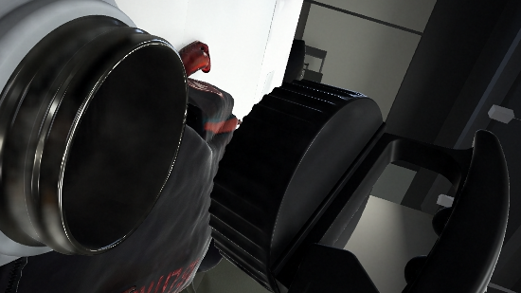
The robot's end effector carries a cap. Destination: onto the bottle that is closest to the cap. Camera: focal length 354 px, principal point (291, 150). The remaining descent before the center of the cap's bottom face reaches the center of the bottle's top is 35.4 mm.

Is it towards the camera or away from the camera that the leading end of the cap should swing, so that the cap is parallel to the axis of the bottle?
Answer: Towards
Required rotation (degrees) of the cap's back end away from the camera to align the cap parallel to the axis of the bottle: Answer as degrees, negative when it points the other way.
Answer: 27.0
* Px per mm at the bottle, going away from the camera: 1.7
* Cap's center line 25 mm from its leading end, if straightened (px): (348, 194)
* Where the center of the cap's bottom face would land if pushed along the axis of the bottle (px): (187, 144)
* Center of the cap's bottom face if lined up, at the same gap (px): (268, 188)
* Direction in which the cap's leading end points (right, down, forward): [-0.80, -0.33, 0.50]
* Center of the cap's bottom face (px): (281, 173)
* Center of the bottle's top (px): (141, 148)
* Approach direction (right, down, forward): [-0.96, -0.29, 0.05]
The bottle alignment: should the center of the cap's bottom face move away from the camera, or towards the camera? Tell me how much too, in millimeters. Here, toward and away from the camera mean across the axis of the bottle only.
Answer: 34 mm towards
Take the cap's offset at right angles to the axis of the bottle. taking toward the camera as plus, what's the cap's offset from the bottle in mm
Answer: -34 mm
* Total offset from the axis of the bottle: 35 mm
